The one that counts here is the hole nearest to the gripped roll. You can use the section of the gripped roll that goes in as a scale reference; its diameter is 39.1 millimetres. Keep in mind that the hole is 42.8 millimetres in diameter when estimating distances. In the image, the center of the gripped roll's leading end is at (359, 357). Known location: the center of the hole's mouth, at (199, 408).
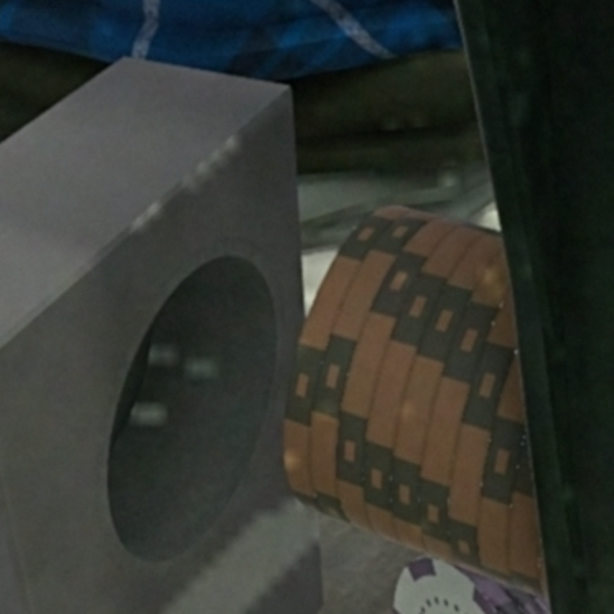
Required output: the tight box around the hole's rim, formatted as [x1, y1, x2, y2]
[106, 255, 276, 562]
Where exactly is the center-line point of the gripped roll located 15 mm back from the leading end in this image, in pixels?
(474, 393)
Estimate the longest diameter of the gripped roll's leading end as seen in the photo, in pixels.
314 px
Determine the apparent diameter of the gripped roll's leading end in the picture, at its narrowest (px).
116 px
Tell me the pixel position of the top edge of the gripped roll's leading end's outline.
(405, 209)
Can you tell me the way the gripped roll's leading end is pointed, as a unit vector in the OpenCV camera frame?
[-0.82, -0.22, 0.52]
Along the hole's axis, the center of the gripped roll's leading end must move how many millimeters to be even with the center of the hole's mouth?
22.0 mm
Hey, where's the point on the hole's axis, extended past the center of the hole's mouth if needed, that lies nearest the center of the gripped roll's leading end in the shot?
(346, 458)
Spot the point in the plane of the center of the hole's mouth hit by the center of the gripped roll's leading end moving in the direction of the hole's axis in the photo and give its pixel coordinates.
(209, 314)
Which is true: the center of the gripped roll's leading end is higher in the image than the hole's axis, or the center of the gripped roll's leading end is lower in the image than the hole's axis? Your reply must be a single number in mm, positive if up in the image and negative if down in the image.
12.5
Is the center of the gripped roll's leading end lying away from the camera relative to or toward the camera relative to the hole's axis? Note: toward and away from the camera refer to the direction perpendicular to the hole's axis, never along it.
toward
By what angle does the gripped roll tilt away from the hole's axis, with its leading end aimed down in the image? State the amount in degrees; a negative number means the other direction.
-1.0
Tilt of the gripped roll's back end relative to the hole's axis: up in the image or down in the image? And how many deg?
down, 1.0°
